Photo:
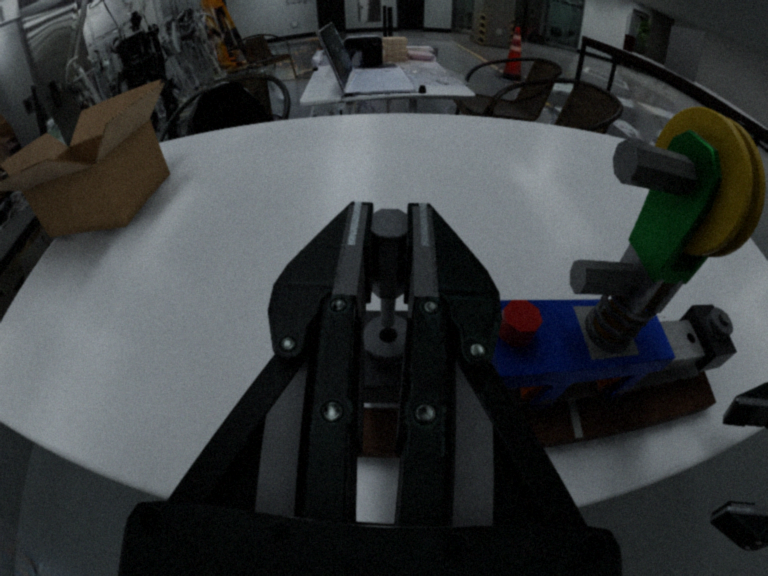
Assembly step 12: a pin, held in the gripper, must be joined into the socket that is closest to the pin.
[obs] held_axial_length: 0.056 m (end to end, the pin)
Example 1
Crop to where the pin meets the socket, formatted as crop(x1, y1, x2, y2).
crop(330, 270, 430, 370)
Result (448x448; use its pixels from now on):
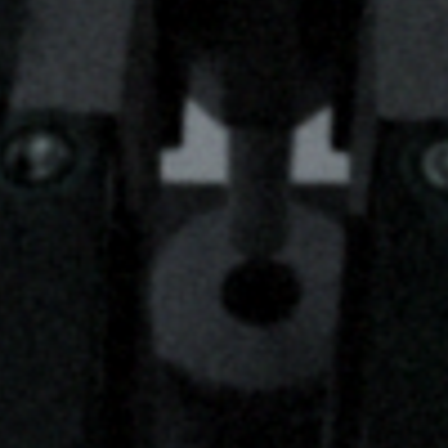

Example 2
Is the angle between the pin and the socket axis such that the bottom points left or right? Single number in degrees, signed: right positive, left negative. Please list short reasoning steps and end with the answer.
Bottom at (258, 238)
30 mm back along its center line: (262, 33)
If it were straight, that would be at (253, 26)
The difference has a component of 8.5 px right
At about 12.29 px/mm, that's 8.5 / 12.29 = 0.7 mm
Its top leans asin(0.7 / 30) = 1° that way, so its bottom points left
Answer: -1

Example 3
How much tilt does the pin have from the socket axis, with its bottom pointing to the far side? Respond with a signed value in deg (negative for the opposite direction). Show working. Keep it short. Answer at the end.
If it were straight, the pin would be seen about 35° from end-on
It's seen about 34° from end-on
Its top leans 35 - 34 = 1° to the near side, so its bottom points to the far side
Answer: 1

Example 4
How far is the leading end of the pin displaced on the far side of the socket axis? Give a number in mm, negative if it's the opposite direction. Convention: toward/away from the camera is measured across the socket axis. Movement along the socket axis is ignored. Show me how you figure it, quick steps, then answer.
Bottom at (258, 238), socket at (261, 291)
Gap along the axis ≈ 12.6 mm
Pushed straight in, it lands at (259, 308)
Its miss has a component of 16.4 px to the near side
Scale that way ≈ 8.06 px/mm
Offset = 16.4 / 8.06 = 2.0 mm
Answer: -2.0

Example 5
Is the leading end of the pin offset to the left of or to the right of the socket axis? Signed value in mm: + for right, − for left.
-0.2
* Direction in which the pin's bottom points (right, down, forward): [0.00, 0.64, 0.77]
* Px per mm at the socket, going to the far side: 8.0
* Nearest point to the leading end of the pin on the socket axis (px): (259, 221)
